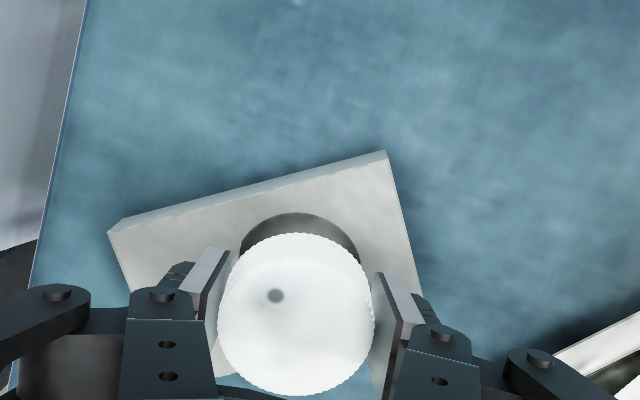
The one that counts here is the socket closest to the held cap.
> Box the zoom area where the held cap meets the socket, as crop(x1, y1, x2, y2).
crop(160, 80, 480, 400)
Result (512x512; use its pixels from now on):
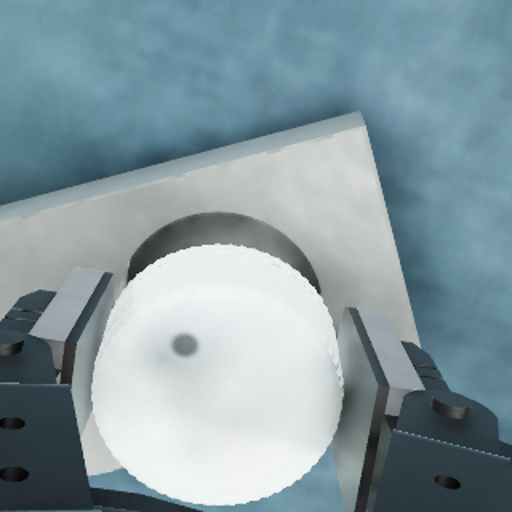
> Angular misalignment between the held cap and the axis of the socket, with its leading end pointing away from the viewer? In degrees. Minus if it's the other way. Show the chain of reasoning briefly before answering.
Leading end at x=220, y=349
10 mm back along its center line: x=218, y=378
If it were straight, that would be at x=216, y=376
The difference has a component of 1.3 px away from the viewer
At about 5.37 px/mm, that's 1.3 / 5.37 = 0.2 mm
Its tail end leans asin(0.2 / 10) = 1° that way, so its leading end points toward the viewer
Answer: -1
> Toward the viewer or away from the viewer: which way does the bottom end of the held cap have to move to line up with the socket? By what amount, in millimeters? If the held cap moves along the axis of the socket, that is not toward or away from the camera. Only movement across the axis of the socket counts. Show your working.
Leading end at x=220, y=349, socket at x=219, y=309
Gap along the axis ≈ 23.3 mm
Pushed straight in, it lands at x=228, y=297
Its miss has a component of 13.6 px toward the viewer
Scale that way ≈ 4.54 px/mm
Offset = 13.6 / 4.54 = 3.0 mm
Answer: 3.0 mm away
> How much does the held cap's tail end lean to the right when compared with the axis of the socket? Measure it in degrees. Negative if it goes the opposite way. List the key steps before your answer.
Leading end at x=220, y=349
10 mm back along its center line: x=218, y=378
If it were straight, that would be at x=216, y=376
The difference has a component of 2.8 px to the right
At about 5.99 px/mm, that's 2.8 / 5.99 = 0.5 mm
Its tail end leans asin(0.5 / 10) = 3° that way, so its leading end points to the left
Answer: 3
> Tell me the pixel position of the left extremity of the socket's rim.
x=118, y=292
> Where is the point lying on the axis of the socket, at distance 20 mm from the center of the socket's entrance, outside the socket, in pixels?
x=211, y=354
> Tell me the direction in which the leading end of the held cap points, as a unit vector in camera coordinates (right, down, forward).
[-0.01, -0.32, 0.95]
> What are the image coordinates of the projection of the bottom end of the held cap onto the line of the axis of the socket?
x=210, y=363
